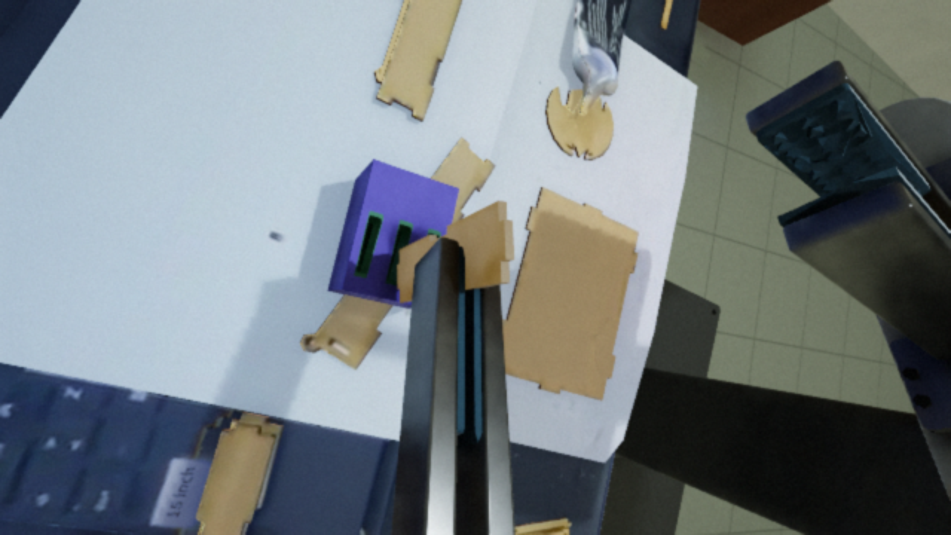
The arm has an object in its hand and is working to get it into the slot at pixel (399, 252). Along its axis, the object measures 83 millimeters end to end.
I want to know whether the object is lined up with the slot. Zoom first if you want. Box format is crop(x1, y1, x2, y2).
crop(340, 180, 540, 380)
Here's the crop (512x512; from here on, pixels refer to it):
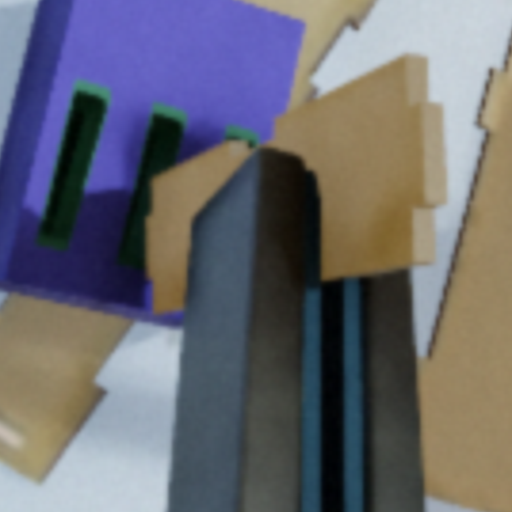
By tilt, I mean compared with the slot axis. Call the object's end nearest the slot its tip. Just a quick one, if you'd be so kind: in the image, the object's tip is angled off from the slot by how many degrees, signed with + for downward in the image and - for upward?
+3.5°
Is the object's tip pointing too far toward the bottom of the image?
Yes
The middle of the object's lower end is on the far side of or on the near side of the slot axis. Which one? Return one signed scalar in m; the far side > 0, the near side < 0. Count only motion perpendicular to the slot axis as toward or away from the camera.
-0.003
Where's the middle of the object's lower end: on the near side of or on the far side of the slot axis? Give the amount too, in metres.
0.003 m to the near side
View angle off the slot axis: 17.1 degrees
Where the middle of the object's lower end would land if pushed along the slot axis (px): (149, 248)
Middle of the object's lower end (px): (154, 247)
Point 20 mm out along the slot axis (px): (192, 174)
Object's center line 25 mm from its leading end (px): (213, 227)
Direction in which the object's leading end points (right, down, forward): [-0.46, 0.13, 0.88]
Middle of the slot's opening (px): (153, 186)
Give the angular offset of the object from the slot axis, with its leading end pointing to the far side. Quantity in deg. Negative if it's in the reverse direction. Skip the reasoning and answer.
-3.3
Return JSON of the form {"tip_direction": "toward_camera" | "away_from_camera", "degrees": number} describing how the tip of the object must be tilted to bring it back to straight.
{"tip_direction": "away_from_camera", "degrees": 3.3}
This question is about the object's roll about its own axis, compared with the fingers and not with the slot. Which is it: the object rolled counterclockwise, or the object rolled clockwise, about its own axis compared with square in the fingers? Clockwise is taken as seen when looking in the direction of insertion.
Counterclockwise
